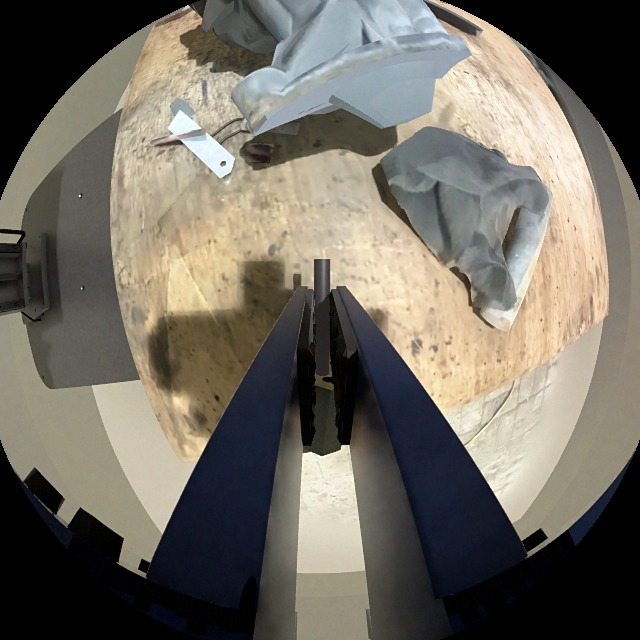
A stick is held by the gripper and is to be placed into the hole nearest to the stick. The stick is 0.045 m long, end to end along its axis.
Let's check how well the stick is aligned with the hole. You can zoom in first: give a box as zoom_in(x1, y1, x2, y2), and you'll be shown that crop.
zoom_in(230, 280, 360, 410)
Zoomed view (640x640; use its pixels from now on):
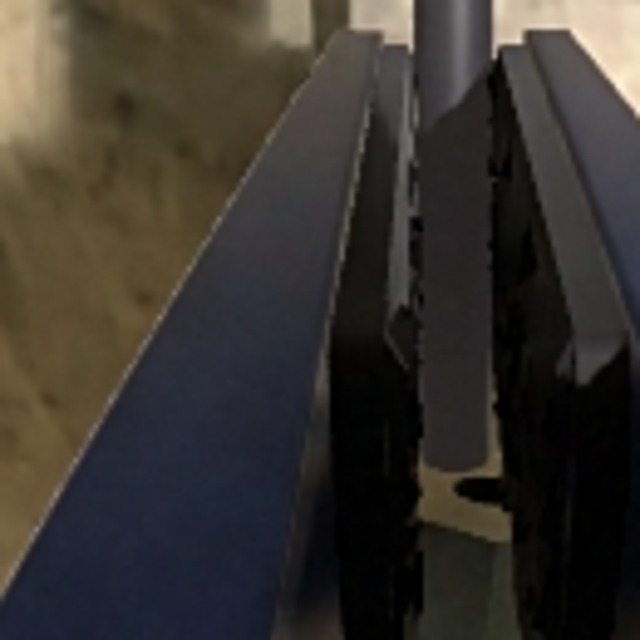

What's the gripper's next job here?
Swing the stick's rear end 6° to the right and 8° further from the camera, pivoting on its leading end. Shift the stick 3.2 mm to the right and 4.5 mm further from the camera. Then slide it straight in.
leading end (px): (455, 456)
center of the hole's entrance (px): (488, 490)
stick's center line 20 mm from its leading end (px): (454, 226)
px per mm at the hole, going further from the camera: 4.4

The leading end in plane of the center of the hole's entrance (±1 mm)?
no
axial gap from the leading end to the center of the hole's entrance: 4.7 mm
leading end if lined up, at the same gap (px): (494, 441)
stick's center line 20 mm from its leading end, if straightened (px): (480, 220)
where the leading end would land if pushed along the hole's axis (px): (449, 506)
